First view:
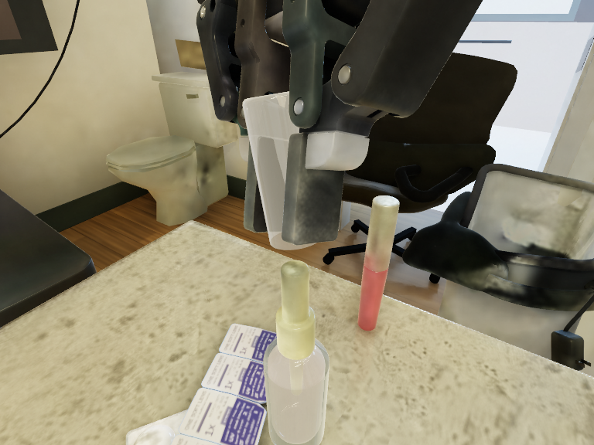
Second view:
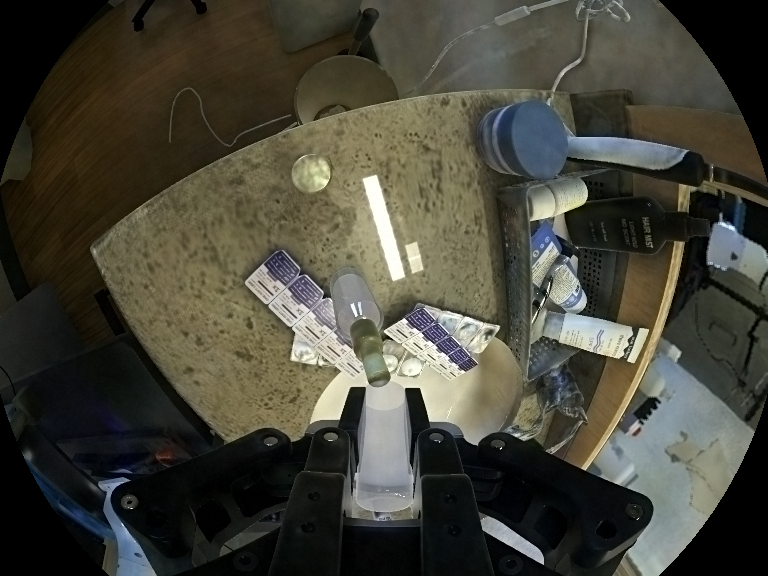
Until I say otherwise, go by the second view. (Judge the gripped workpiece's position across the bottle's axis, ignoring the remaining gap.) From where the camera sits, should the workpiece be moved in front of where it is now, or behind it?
behind
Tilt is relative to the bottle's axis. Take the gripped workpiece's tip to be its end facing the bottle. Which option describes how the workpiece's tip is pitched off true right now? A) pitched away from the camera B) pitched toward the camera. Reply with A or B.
A
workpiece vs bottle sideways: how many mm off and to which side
0.7 mm, left
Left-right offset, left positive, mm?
0.7 mm
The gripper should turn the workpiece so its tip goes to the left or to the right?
So the tip goes to the left.
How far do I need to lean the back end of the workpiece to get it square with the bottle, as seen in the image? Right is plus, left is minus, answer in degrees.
13°
